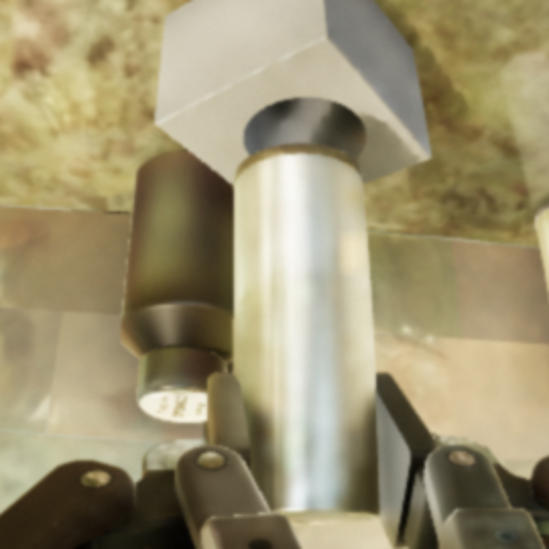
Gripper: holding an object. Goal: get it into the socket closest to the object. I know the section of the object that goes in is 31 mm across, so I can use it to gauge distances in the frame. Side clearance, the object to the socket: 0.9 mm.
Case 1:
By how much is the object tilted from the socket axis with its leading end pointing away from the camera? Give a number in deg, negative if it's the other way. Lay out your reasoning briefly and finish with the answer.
Leading end at [298, 177]
50 mm back along its center line: [304, 381]
If it were straight, that would be at [302, 372]
The difference has a component of 10.6 px farther from the camera
At about 1.84 px/mm, that's 10.6 / 1.84 = 5.8 mm
Its rear end leans asin(5.8 / 50) = 7° that way, so its leading end points closer to the camera
=> -7

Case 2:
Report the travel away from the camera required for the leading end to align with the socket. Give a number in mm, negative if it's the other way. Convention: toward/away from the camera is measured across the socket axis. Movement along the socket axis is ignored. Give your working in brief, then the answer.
Leading end at [298, 177], socket at [305, 139]
Gap along the axis ≈ 20.5 mm
Pushed straight in, it lands at [295, 113]
Its miss has a component of 25.7 px closer to the camera
Scale that way ≈ 2.52 px/mm
Offset = 25.7 / 2.52 = 10.2 mm
=> 10.2

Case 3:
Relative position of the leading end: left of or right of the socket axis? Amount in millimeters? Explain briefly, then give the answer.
Leading end at [298, 177], socket at [305, 139]
Gap along the axis ≈ 20.5 mm
Pushed straight in, it lands at [295, 113]
Its miss has a component of 8.3 px left
Scale that way ≈ 3.85 px/mm
Offset = 8.3 / 3.85 = 2.2 mm
=> 2.2 mm left

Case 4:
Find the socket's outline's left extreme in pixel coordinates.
[243, 141]

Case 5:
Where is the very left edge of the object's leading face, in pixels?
[233, 180]

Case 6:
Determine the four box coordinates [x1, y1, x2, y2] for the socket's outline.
[243, 97, 366, 176]

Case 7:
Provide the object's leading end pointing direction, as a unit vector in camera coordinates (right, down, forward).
[0.03, -0.93, 0.36]

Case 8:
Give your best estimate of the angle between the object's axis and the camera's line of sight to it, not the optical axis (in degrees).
59

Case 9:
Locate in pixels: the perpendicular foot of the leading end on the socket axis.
[307, 202]
